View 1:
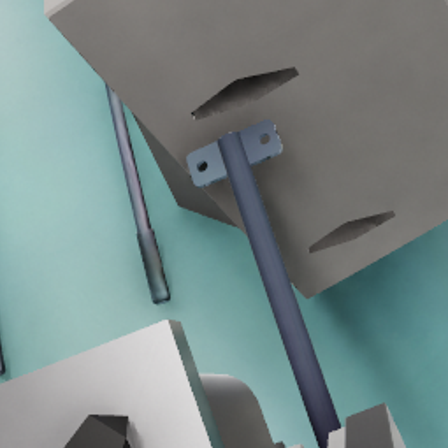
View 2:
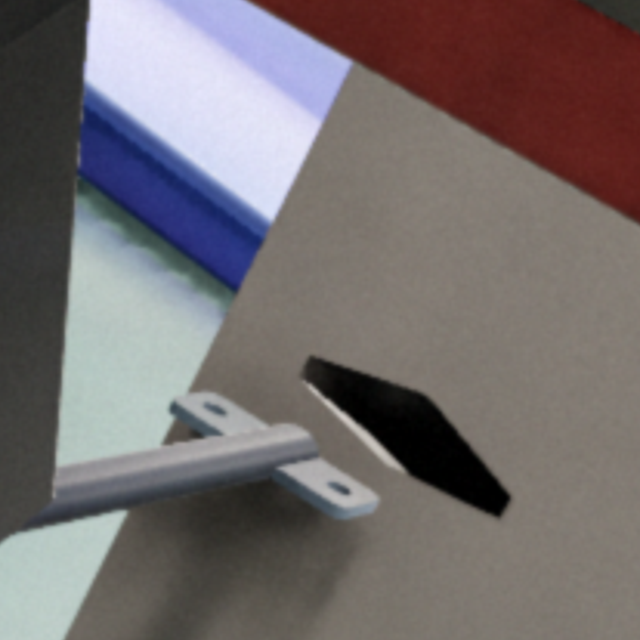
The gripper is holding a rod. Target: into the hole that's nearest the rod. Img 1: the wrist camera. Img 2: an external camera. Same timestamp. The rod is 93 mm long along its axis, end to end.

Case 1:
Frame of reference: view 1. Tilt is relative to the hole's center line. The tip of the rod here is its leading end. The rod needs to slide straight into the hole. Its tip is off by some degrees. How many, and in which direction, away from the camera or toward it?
21 degrees, toward the camera.

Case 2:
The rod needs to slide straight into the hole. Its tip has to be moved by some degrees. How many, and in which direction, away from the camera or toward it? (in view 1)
21 degrees, away from the camera.

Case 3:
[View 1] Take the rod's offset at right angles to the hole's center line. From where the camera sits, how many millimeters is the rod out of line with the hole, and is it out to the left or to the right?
5.5 mm, to the left

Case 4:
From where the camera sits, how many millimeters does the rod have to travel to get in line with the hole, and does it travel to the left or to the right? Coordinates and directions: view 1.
5.5 mm, to the right

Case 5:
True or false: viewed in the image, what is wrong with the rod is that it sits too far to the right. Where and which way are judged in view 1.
False

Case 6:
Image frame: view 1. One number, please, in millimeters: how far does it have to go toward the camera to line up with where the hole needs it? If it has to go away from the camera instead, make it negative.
+7.1 mm

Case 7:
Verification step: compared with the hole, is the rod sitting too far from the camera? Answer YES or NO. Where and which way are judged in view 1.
YES

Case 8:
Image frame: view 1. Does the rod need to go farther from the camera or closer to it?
Closer to the camera, by 7.1 mm.
